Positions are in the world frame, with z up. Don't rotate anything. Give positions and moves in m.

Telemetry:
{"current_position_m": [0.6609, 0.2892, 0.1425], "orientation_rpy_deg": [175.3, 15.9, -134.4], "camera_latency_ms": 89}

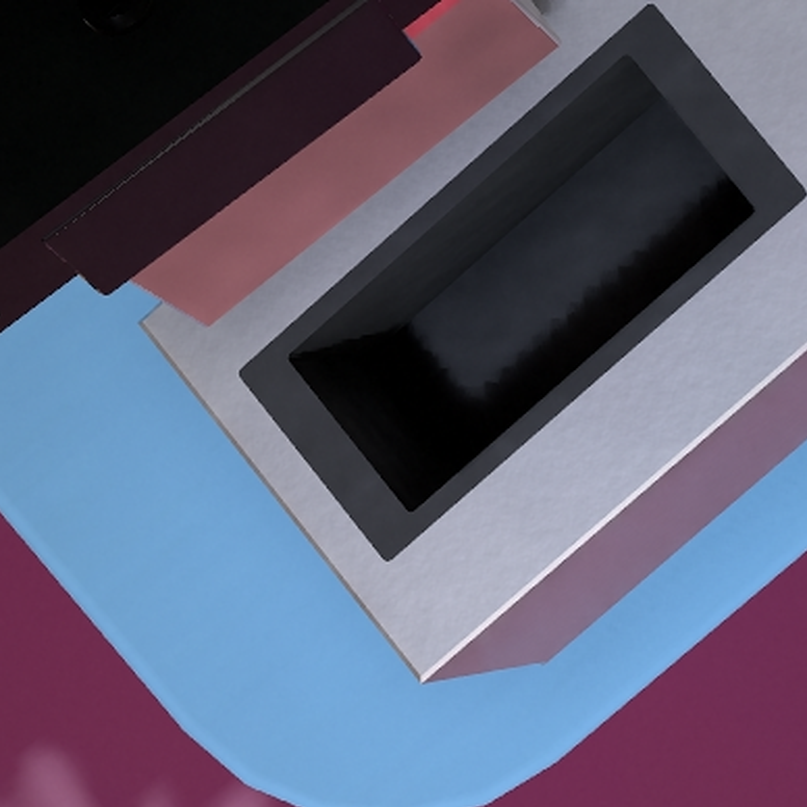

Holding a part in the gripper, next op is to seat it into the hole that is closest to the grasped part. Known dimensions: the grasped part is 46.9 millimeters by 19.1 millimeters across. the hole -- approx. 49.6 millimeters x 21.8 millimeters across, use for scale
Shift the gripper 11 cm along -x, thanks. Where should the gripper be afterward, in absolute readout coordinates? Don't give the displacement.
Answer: [0.5509, 0.2892, 0.1425]
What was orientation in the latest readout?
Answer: [175.3, 15.9, -134.4]
